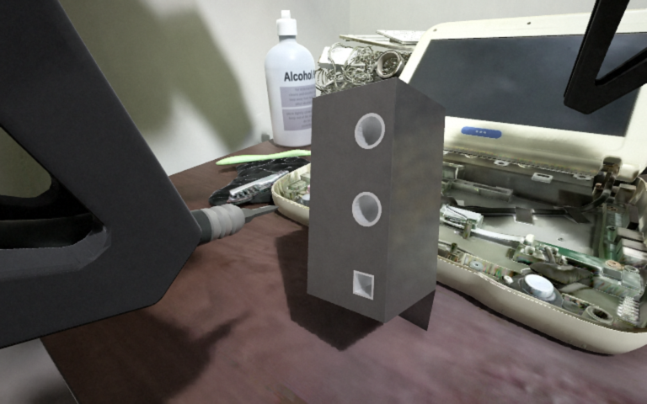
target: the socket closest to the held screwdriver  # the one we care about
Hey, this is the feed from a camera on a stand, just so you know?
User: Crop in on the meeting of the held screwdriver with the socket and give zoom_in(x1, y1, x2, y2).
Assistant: zoom_in(180, 40, 460, 320)
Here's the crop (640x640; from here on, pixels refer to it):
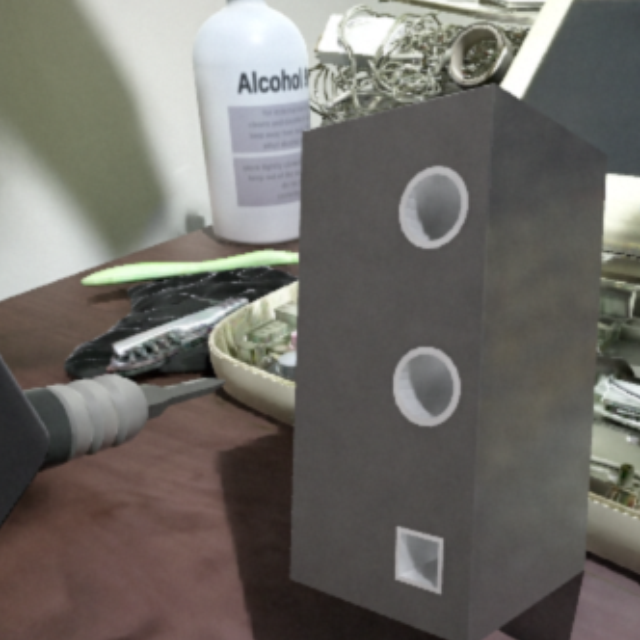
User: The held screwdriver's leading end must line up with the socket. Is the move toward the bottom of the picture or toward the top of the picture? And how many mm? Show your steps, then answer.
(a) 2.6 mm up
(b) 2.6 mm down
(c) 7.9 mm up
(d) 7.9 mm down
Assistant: Leading end at (224, 381), socket at (425, 386)
Gap along the axis ≈ 35.0 mm
Pushed straight in, it lands at (386, 373)
Its miss has a component of 15.7 px toward the top of the picture
Scale that way ≈ 6.06 px/mm
Offset = 15.7 / 6.06 = 2.6 mm
So: b
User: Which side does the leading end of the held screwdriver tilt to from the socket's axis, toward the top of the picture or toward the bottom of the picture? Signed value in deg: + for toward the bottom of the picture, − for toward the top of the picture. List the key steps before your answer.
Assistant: Leading end at (224, 381)
20 mm back along its center line: (91, 415)
If it were straight, that would be at (77, 388)
The difference has a component of 28.1 px toward the bottom of the picture
At about 9.49 px/mm, that's 28.1 / 9.49 = 3.0 mm
Its back end leans asin(3.0 / 20) = 9° that way, so its leading end points toward the top of the picture
So: -9
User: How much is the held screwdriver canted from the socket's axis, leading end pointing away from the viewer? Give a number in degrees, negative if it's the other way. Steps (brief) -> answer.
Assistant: If it were straight, the held screwdriver would be seen about 51° from end-on
It's seen about 45° from end-on
Its back end leans 51 - 45 = 6° toward the viewer, so its leading end points away from the viewer
So: 6
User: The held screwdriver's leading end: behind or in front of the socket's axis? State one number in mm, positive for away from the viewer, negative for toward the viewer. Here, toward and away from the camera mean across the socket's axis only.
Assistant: 7.6
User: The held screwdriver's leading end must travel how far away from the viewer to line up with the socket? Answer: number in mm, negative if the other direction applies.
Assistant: -7.6
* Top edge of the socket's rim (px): (423, 354)
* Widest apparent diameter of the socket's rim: 65 px
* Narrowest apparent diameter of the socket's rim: 54 px
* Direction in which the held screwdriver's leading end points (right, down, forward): [0.57, -0.17, 0.81]
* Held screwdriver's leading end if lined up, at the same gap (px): (265, 399)
